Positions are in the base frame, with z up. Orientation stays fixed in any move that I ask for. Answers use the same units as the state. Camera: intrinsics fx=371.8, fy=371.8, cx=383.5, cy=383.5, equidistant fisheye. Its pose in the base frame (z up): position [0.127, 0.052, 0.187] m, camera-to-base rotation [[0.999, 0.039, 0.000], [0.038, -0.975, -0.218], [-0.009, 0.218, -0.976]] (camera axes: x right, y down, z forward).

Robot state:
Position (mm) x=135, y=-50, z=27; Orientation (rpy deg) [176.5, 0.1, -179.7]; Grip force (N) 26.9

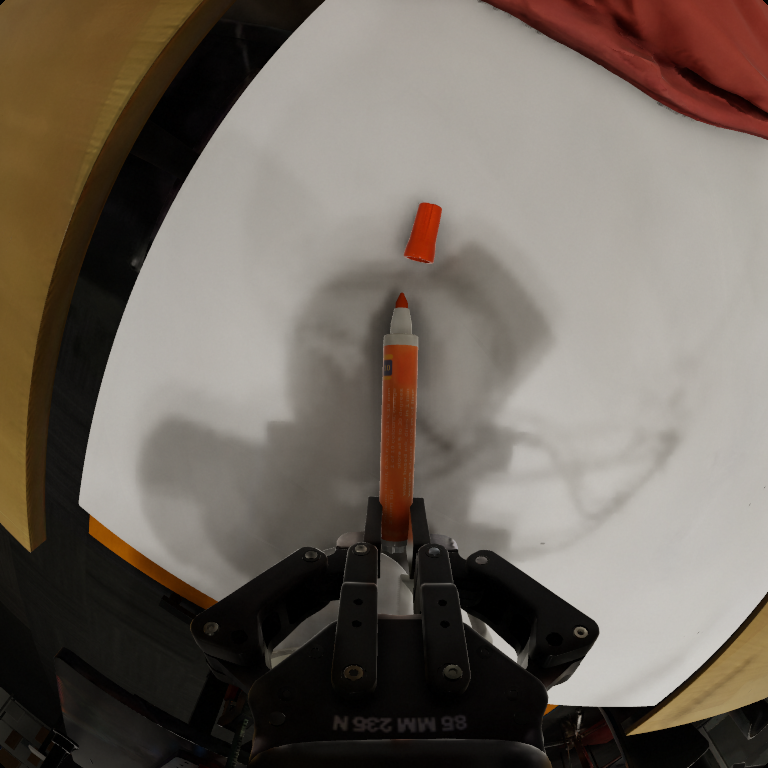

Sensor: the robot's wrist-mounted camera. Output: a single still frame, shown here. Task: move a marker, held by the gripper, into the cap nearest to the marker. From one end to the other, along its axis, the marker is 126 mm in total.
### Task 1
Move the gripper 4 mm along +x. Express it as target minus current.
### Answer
x=4, y=0, z=0
